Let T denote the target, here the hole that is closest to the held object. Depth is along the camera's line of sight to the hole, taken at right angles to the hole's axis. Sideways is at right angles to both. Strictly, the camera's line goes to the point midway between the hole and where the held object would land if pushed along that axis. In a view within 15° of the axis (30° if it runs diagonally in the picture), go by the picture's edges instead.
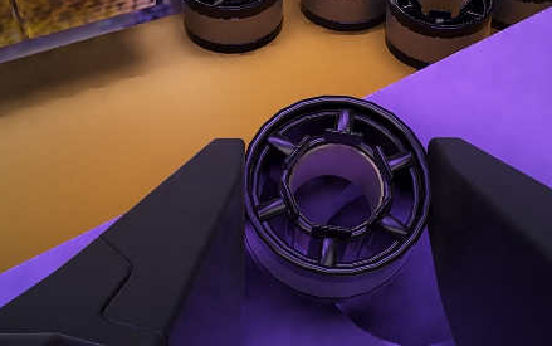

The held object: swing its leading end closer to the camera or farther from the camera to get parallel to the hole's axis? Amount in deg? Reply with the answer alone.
1° closer
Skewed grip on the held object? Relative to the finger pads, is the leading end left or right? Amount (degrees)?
0°
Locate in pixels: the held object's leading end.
(329, 216)
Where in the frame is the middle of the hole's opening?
(409, 252)
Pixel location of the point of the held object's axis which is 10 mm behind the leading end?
(335, 191)
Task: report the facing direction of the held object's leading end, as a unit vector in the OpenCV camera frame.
[-0.05, 0.47, 0.88]
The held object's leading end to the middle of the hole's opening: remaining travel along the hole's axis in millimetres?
1.8 mm
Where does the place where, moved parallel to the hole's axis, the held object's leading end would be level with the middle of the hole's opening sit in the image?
(328, 220)
